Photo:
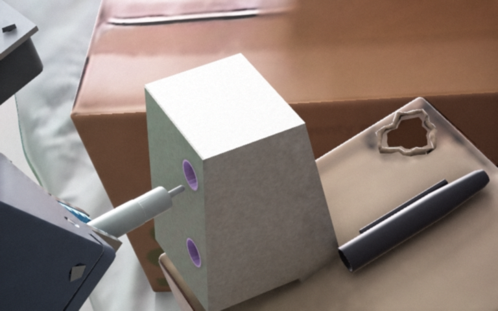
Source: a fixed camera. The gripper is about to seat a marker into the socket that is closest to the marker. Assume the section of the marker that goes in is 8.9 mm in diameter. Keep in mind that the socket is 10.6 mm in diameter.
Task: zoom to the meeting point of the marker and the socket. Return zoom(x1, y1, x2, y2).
zoom(100, 120, 240, 260)
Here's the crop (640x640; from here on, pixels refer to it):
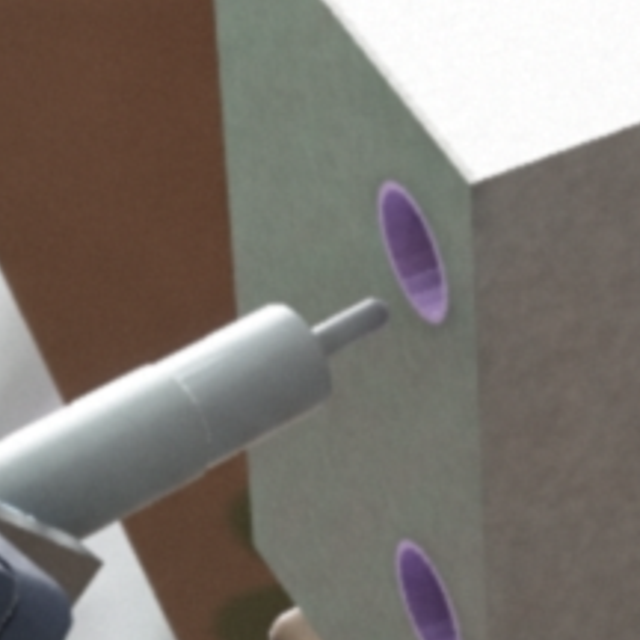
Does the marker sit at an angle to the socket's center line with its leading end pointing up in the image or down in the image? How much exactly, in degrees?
7 deg up
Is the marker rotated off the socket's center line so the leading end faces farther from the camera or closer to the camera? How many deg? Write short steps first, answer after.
If it were straight, the marker would be seen about 72° from end-on
It's seen about 58° from end-on
Its back end leans 72 - 58 = 14° closer to the camera, so its leading end points farther from the camera
Answer: 14 deg farther
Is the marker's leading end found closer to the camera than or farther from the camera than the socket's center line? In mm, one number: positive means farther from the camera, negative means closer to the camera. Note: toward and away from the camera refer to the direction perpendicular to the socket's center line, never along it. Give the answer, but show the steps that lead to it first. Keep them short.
Leading end at (385, 308), socket at (412, 252)
Gap along the axis ≈ 3.0 mm
Pushed straight in, it lands at (419, 296)
Its miss has a component of 8.7 px farther from the camera
Scale that way ≈ 3.98 px/mm
Offset = 8.7 / 3.98 = 2.2 mm
Answer: 2.2
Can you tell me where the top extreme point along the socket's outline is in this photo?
(389, 189)
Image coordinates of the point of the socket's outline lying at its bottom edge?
(435, 315)
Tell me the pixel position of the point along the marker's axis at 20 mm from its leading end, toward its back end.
(191, 411)
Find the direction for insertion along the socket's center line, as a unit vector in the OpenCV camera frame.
[0.88, -0.32, 0.36]
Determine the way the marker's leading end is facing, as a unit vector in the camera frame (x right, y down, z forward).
[0.72, -0.39, 0.57]
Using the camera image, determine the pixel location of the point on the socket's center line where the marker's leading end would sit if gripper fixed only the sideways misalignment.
(378, 264)
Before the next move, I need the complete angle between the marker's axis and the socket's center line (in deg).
16
